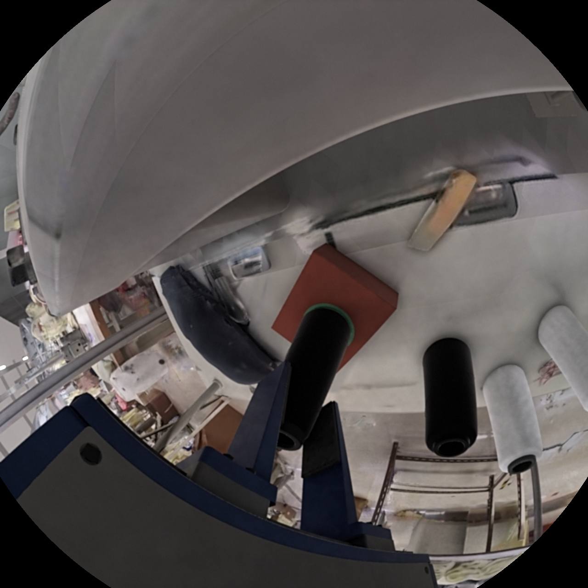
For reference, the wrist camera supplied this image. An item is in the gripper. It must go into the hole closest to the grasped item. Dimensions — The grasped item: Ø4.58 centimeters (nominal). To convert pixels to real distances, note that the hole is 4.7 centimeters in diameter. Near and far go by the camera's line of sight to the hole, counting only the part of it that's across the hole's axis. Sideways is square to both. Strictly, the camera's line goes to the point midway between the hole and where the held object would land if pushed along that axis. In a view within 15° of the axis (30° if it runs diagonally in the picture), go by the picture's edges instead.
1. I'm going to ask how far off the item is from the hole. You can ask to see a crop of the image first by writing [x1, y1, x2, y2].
[180, 280, 380, 480]
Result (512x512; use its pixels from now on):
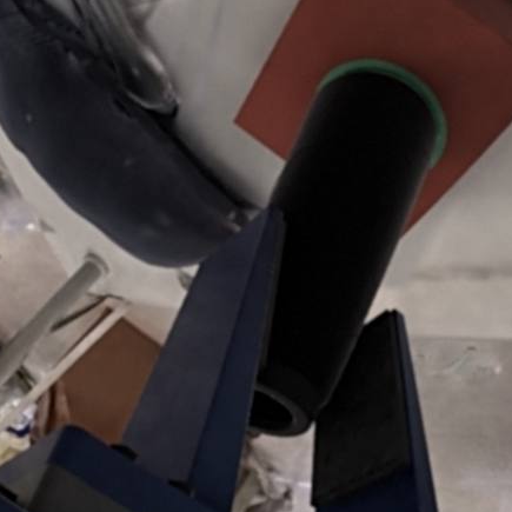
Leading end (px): x=374, y=122
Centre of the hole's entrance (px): x=377, y=124
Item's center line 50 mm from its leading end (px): x=334, y=218
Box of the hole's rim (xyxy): [319, 66, 439, 176]
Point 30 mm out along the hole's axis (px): x=348, y=169
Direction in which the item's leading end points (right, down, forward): [0.34, -0.44, 0.83]
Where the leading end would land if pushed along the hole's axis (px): x=384, y=108

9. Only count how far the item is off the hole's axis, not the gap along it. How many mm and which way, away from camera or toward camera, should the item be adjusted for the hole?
7.7 mm away from the camera.

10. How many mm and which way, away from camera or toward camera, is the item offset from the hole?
7.7 mm toward the camera.

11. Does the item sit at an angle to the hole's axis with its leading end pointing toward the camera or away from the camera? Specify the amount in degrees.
0°

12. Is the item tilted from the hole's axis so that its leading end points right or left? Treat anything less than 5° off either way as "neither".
Left

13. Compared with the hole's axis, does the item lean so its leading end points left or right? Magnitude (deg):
Left, 7°
